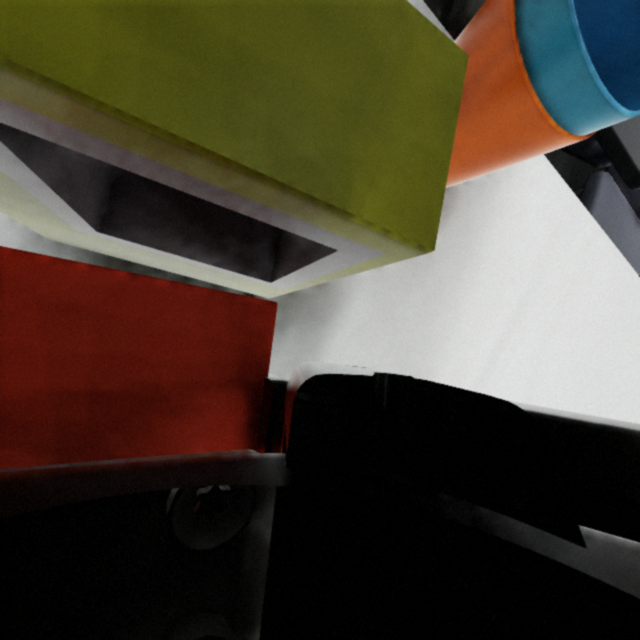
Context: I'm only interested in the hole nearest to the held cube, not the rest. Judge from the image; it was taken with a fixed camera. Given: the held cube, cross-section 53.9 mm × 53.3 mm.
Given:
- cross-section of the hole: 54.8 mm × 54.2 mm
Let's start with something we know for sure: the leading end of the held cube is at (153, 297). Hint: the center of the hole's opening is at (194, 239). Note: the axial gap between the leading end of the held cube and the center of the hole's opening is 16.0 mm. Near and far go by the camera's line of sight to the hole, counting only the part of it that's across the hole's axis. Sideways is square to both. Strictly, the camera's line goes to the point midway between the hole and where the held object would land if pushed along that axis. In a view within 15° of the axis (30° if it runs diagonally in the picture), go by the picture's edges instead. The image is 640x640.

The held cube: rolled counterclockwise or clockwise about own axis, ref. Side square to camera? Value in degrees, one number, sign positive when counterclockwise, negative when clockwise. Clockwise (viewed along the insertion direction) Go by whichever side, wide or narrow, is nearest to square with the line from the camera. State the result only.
4
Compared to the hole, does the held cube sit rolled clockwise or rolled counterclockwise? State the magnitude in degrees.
clockwise, 2°
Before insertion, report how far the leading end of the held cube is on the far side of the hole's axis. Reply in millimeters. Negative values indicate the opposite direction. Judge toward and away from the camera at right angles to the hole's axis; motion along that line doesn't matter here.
12.3
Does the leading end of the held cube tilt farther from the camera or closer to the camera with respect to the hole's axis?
farther
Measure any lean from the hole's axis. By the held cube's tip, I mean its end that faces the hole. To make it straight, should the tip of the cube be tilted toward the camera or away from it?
The tip should be tilted 6° toward the camera.
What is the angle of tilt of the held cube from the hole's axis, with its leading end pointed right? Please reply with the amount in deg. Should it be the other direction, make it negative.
-3
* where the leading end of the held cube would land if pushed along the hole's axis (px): (168, 242)
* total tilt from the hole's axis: 7°
